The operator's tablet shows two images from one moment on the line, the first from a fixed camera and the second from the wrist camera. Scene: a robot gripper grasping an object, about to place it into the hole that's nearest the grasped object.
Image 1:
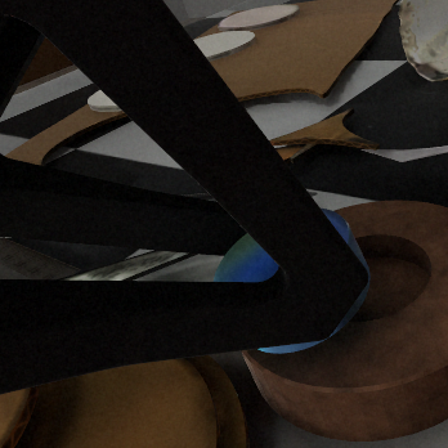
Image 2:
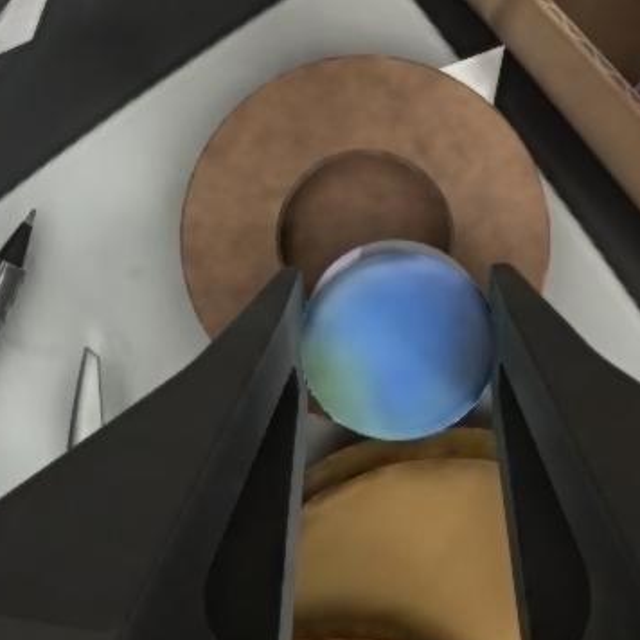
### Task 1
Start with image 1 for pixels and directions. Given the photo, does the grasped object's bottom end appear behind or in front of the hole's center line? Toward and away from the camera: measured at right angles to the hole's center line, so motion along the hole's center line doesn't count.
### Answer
in front

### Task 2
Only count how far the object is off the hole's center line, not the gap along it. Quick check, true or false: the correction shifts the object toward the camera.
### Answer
False

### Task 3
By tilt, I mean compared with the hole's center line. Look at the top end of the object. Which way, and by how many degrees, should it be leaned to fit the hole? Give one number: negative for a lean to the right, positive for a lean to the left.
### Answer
-9°

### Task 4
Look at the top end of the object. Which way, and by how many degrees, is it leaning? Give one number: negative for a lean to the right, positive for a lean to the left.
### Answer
+9°

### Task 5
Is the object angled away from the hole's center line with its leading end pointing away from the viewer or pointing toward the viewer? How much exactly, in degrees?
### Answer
away, 1°
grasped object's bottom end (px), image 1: (304, 295)
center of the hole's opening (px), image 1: (365, 273)
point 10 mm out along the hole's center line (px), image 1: (357, 238)
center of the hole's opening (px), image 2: (365, 237)
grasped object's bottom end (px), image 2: (395, 329)
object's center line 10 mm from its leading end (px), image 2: (398, 346)
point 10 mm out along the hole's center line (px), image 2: (365, 235)
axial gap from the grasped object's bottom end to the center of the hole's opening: 5 mm
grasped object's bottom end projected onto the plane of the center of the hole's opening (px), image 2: (394, 327)
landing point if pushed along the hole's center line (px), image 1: (310, 311)
